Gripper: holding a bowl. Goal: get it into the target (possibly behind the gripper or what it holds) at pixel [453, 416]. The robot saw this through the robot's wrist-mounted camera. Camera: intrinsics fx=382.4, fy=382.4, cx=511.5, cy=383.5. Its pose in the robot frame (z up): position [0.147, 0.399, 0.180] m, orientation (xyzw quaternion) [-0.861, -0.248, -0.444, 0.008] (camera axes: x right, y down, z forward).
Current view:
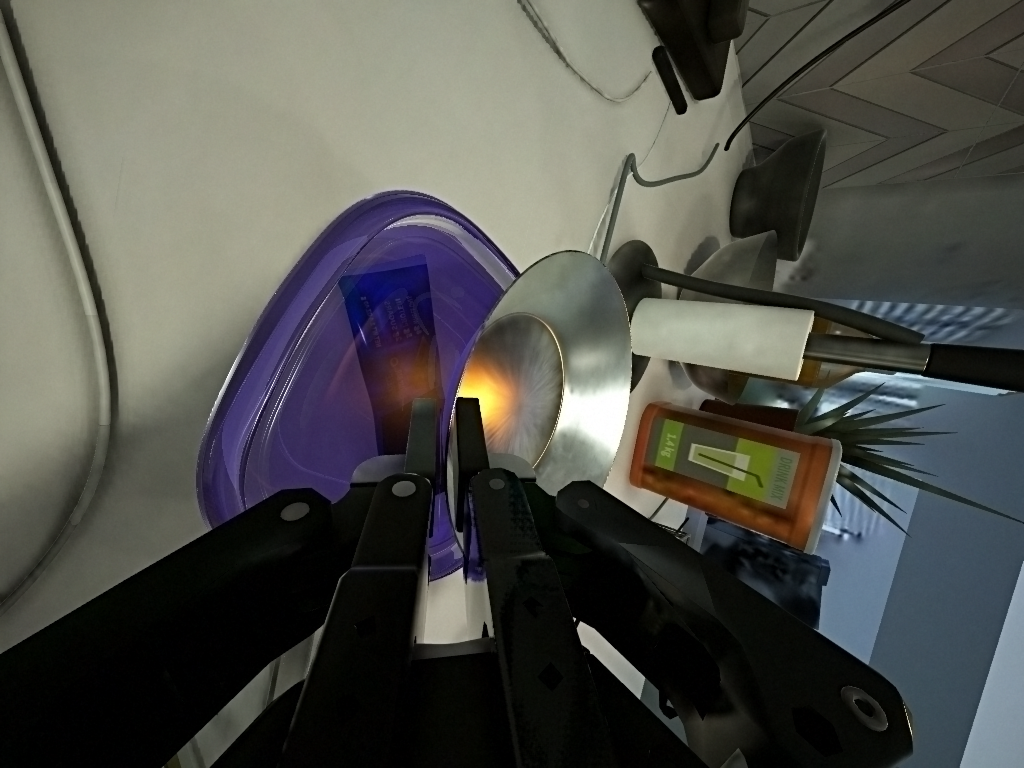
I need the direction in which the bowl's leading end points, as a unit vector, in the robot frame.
[0.00, -0.02, -1.00]
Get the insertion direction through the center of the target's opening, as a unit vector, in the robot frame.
[0.00, 0.00, -1.00]
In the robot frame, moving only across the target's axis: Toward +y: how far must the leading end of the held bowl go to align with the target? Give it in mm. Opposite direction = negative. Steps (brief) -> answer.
Move toward the bottom of the picture ≈ 14.4 mm, along [0.18, -0.98, 0.00]
Move further from the camera ≈ -10.3 mm, along [0.98, 0.18, 0.00]
y: 14.4 × -0.98 + -10.3 × 0.18 = -16.0 mm
=> -16.0
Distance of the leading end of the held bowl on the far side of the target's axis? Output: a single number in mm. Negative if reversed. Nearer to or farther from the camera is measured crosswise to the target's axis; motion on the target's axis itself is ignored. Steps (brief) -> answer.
Leading end at (513, 404), target at (453, 416)
Gap along the axis ≈ 23.9 mm
Pushed straight in, it lands at (477, 393)
Its miss has a component of 14.4 px further from the camera
Scale that way ≈ 1.4 px/mm
Offset = 14.4 / 1.4 = 10.3 mm
=> 10.3
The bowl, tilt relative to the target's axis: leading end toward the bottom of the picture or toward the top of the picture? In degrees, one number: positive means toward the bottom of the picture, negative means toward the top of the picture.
1
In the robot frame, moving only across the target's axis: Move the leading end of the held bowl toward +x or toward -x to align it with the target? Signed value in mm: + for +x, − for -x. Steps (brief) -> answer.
Move toward the bottom of the picture ≈ 14.4 mm, along [0.18, -0.98, 0.00]
Move further from the camera ≈ -10.3 mm, along [0.98, 0.18, 0.00]
x: 14.4 × 0.18 + -10.3 × 0.98 = -7.5 mm
=> -7.5
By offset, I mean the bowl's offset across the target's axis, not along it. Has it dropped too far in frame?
No
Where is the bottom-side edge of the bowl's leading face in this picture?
(483, 498)
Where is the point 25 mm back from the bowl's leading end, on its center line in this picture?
(559, 417)
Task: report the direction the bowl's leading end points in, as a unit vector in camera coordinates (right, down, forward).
[-0.78, -0.18, 0.60]
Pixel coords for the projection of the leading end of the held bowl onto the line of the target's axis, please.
(490, 430)
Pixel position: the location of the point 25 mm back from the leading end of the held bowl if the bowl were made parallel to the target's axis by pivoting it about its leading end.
(559, 419)
